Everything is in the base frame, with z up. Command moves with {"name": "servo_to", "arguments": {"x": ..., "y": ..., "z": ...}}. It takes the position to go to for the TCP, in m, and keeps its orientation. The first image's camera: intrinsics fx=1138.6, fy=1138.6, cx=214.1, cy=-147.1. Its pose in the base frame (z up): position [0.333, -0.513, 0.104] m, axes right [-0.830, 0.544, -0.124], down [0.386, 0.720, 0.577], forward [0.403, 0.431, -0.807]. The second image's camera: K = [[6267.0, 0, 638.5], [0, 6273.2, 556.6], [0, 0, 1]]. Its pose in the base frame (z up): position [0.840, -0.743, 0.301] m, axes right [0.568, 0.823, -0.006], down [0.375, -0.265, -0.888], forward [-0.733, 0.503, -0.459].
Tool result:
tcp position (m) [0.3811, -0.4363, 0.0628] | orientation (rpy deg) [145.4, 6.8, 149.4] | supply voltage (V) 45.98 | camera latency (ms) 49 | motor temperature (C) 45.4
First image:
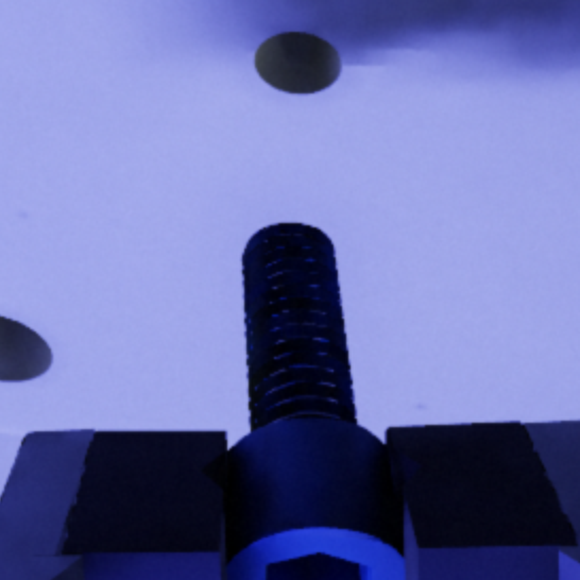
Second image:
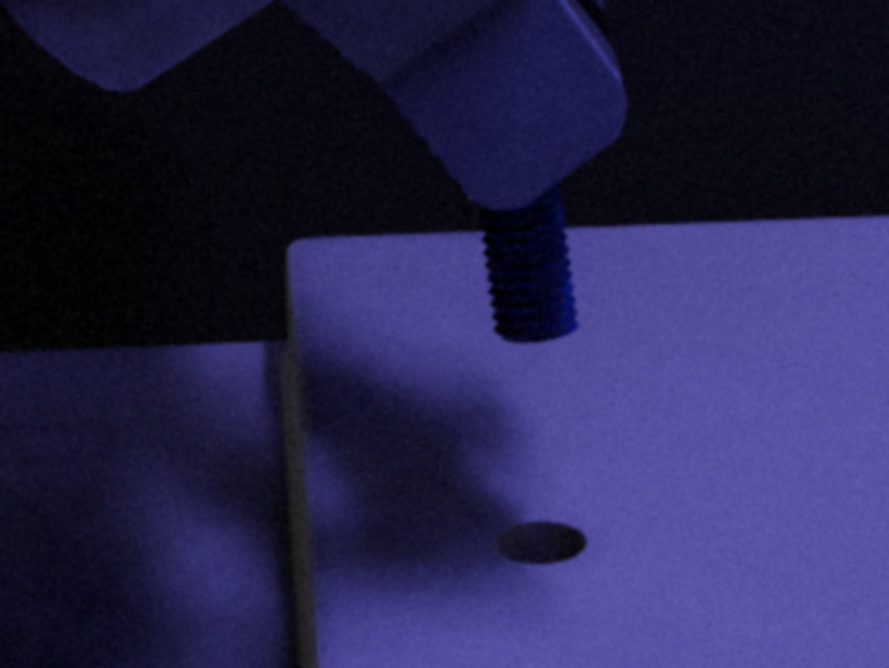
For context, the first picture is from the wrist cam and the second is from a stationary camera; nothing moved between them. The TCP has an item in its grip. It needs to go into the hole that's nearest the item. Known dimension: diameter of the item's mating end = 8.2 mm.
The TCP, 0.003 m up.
{"name": "servo_to", "arguments": {"x": 0.3811, "y": -0.4363, "z": 0.0658}}
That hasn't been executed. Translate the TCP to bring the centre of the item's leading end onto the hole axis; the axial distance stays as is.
{"name": "servo_to", "arguments": {"x": 0.3816, "y": -0.4366, "z": 0.0628}}
